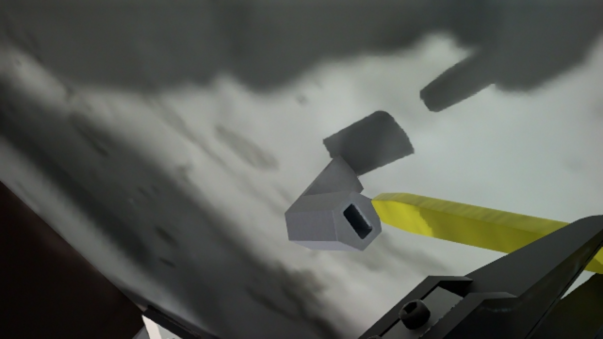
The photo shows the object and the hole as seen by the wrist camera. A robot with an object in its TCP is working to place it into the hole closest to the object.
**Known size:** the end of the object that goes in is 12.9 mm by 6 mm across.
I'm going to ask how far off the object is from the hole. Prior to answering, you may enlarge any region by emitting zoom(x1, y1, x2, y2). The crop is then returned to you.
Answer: zoom(290, 119, 510, 339)
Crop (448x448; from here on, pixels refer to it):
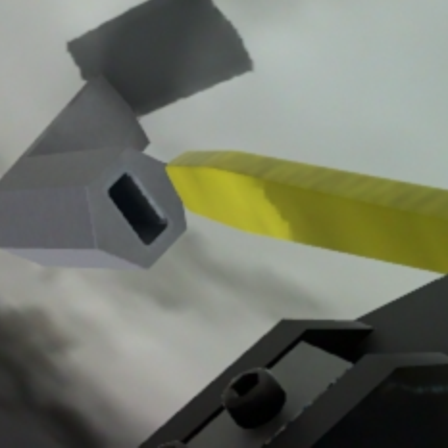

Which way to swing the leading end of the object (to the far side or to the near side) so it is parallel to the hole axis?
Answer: near side

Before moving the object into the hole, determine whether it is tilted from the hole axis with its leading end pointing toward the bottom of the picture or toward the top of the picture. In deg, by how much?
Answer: up, 7°

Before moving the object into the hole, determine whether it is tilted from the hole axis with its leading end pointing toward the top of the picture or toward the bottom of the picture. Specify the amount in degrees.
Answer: up, 7°

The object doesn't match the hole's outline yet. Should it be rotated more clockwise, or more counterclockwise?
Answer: It should be rotated more counterclockwise.

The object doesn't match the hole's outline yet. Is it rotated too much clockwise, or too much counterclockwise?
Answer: It's rotated too much clockwise.

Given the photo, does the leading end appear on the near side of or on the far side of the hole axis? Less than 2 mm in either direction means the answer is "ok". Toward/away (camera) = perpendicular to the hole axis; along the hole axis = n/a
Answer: near side

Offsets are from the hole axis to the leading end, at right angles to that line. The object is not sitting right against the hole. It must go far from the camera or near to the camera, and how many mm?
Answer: Far from the camera, by 3.0 mm.
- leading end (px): (186, 180)
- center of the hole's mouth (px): (138, 207)
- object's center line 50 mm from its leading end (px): (337, 211)
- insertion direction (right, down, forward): [-0.47, 0.09, 0.88]
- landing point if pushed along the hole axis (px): (123, 184)
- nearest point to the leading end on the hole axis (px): (202, 205)
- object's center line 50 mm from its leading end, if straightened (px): (387, 166)
